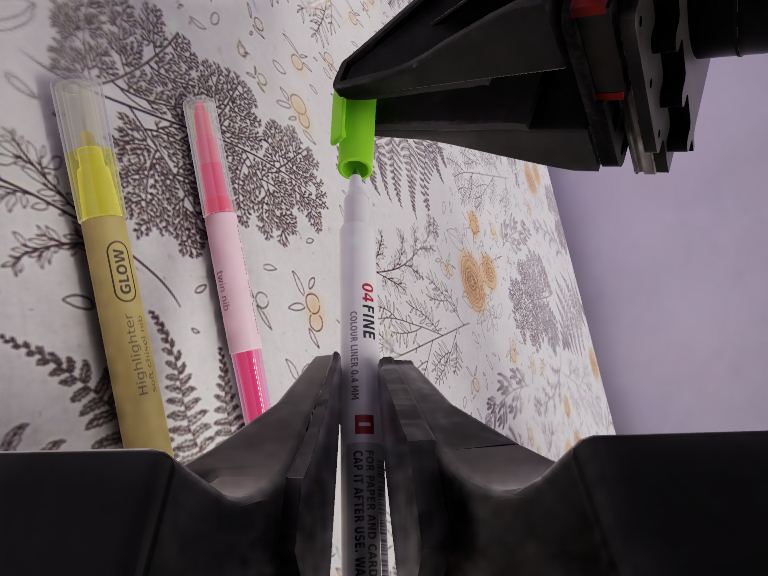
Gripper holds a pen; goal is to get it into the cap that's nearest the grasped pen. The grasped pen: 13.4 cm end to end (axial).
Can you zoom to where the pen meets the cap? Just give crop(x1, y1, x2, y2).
crop(290, 80, 430, 220)
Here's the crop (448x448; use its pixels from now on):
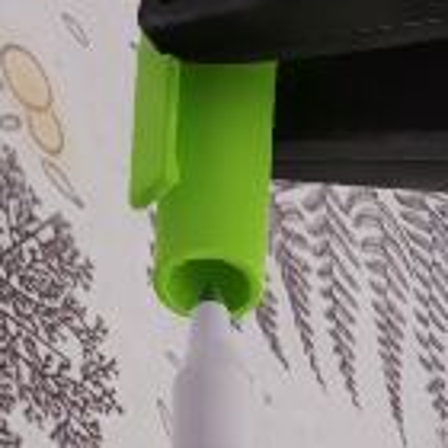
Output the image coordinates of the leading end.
(209, 283)
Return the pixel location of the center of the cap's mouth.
(208, 286)
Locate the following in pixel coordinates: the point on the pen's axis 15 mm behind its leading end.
(212, 408)
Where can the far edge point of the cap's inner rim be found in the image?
(206, 314)
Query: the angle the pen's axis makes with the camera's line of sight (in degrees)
49.5 degrees
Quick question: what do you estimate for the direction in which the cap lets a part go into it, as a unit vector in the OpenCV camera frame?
[0.03, -0.88, 0.48]
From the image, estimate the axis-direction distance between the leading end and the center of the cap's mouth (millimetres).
3.1 mm
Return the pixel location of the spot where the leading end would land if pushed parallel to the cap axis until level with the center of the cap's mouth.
(210, 258)
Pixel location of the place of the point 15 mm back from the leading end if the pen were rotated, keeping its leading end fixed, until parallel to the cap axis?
(201, 409)
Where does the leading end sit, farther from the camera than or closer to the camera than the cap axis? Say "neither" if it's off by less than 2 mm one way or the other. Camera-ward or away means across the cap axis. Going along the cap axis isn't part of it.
closer
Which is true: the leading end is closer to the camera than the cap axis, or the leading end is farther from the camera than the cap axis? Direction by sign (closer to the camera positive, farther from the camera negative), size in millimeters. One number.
4.3
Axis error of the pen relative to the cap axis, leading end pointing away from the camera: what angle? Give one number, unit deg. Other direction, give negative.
0.8
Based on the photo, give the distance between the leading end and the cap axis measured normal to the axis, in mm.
4.3 mm
